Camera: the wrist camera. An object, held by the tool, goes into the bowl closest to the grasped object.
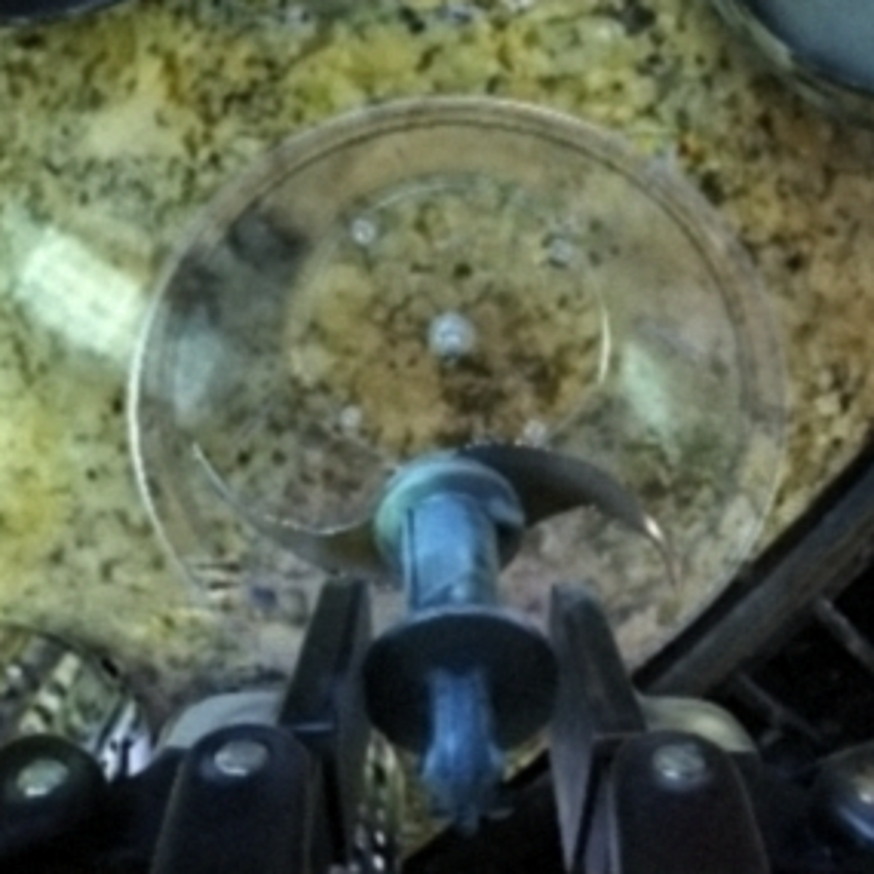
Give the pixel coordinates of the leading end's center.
(448, 506)
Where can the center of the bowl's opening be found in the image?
(461, 456)
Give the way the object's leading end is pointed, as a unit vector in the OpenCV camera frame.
[0.00, -0.47, 0.88]
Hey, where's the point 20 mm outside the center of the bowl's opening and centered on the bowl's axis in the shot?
(466, 502)
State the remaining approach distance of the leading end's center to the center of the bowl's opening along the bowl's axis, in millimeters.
0.7 mm
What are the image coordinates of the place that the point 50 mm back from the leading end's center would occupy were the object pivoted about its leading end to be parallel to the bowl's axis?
(457, 667)
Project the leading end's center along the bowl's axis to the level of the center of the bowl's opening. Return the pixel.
(448, 505)
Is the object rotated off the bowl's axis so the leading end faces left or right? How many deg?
right, 1.3°
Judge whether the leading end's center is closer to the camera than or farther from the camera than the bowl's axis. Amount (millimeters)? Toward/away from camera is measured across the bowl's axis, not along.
farther, 10.5 mm
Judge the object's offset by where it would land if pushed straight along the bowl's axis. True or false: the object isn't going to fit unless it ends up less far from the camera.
True
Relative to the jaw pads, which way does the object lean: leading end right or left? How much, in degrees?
left, 1.0°
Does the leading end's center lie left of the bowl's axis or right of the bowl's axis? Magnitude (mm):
left, 3.3 mm
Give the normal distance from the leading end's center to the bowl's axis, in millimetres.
11.1 mm
